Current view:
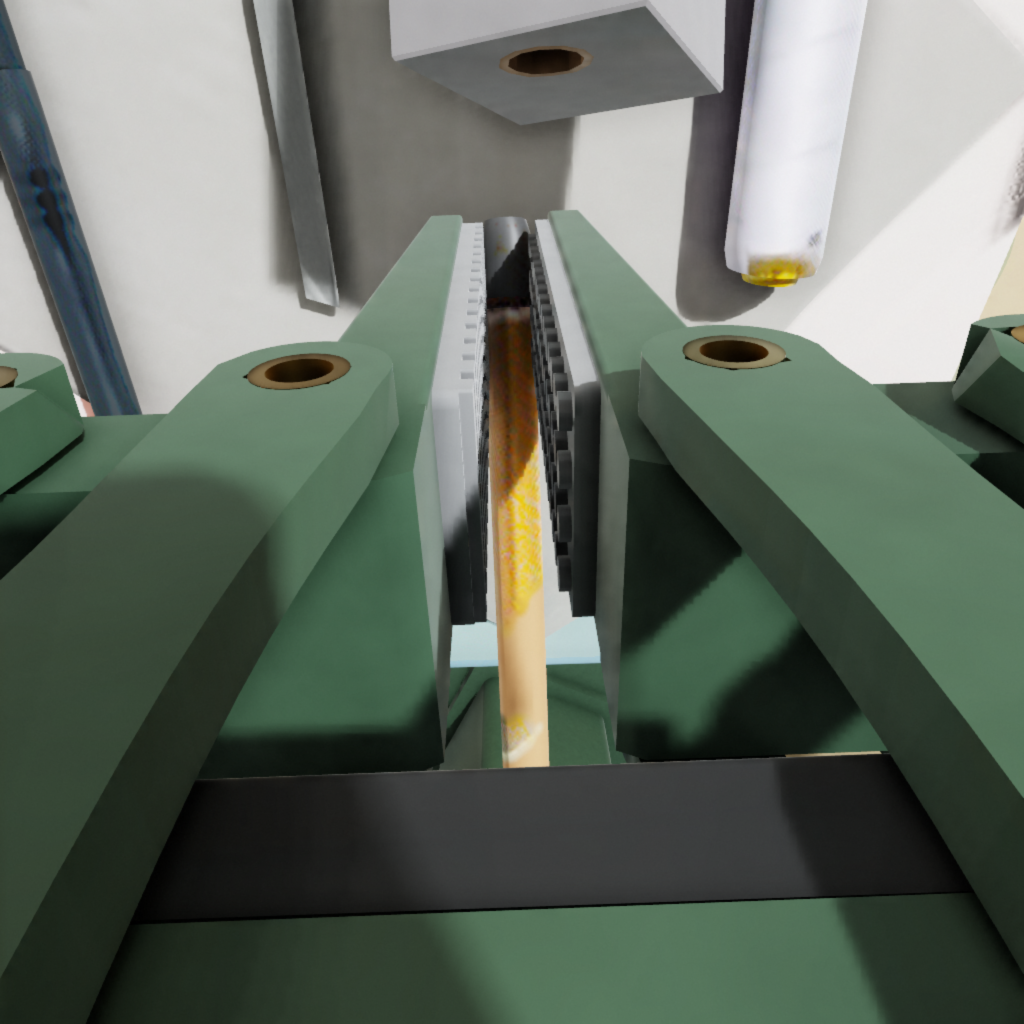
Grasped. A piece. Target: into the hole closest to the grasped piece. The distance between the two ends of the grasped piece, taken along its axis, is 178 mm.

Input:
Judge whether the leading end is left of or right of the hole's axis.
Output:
left
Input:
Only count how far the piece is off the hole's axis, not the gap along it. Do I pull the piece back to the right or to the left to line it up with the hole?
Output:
right
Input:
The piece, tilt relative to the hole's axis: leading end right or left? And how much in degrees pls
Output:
left, 0.8°
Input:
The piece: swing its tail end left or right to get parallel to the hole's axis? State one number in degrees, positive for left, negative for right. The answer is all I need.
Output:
0.8
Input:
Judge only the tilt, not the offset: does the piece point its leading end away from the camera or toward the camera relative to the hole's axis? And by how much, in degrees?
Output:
away, 1.1°
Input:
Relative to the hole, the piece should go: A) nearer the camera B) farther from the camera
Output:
B
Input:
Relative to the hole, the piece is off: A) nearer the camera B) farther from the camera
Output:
A
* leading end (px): (504, 220)
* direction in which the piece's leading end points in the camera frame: [-0.04, -0.98, -0.19]
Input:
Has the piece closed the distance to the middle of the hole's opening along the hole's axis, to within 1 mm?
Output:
no
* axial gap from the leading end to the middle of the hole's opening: 22.4 mm
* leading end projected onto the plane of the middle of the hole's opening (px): (500, 57)
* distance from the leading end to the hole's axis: 7.1 mm
